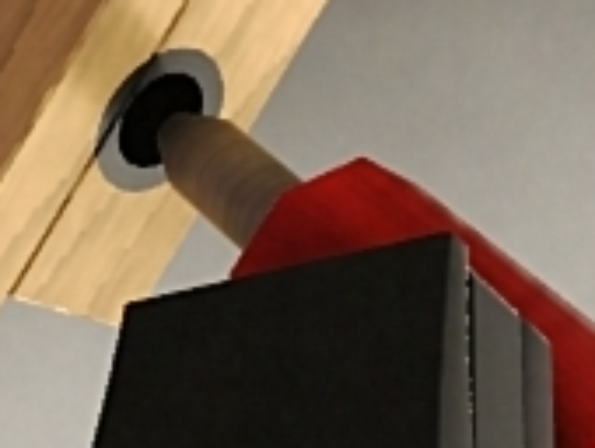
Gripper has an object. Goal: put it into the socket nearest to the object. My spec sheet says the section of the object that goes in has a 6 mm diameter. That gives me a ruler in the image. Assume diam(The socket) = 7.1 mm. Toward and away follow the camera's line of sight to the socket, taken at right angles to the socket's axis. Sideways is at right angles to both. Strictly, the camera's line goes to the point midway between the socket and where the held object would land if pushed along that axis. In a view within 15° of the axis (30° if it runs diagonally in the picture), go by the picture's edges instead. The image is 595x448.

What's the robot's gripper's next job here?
Tilt the object's tail end 4 degrees toward the top of the picture and 8 degrees further from the camera, pivoting on its leading end. Shift the object 0.6 mm nearer to the camera. Then slide it straight in.
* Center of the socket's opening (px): (161, 120)
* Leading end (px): (174, 130)
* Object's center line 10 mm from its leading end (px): (255, 200)

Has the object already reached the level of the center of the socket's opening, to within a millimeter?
Yes
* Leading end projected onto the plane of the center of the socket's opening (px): (165, 124)
